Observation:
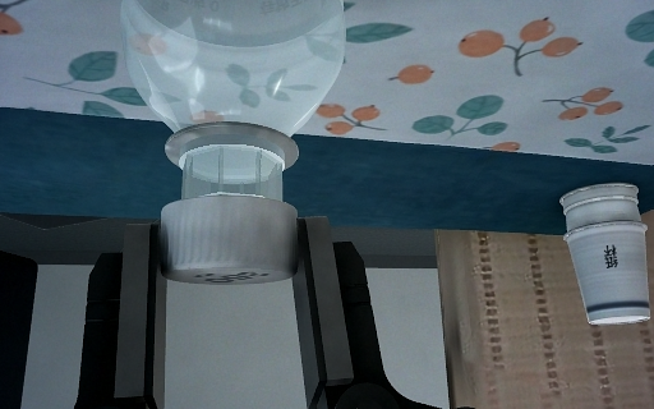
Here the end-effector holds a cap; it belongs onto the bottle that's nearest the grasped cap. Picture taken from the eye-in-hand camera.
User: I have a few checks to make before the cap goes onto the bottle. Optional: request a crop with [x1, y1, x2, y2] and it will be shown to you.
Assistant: [120, 110, 350, 340]
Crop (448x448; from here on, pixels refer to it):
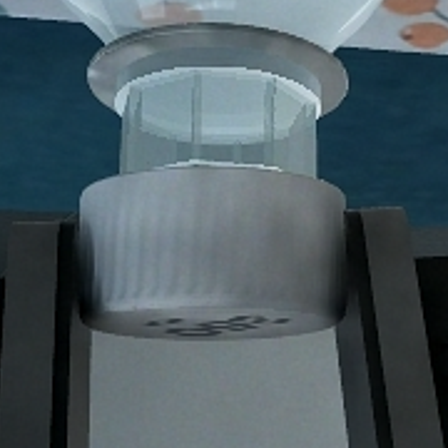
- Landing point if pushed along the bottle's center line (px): (215, 165)
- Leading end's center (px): (215, 198)
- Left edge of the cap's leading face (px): (81, 197)
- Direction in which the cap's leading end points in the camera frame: [-0.03, -0.97, 0.24]
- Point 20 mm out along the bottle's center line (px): (213, 355)
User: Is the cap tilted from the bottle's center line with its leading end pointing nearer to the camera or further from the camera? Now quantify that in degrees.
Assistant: Nearer, 4.9 degrees
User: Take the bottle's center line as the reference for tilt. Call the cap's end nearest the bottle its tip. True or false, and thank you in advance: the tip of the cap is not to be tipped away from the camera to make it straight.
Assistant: False
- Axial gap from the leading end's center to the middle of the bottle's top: 0.40 cm
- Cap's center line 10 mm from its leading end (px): (214, 285)
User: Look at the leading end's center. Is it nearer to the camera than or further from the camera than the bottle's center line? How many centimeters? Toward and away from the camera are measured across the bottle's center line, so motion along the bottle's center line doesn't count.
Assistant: Nearer, 1.01 cm
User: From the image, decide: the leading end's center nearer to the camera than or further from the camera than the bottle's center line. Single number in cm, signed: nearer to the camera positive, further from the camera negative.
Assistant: 1.01
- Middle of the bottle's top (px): (216, 194)
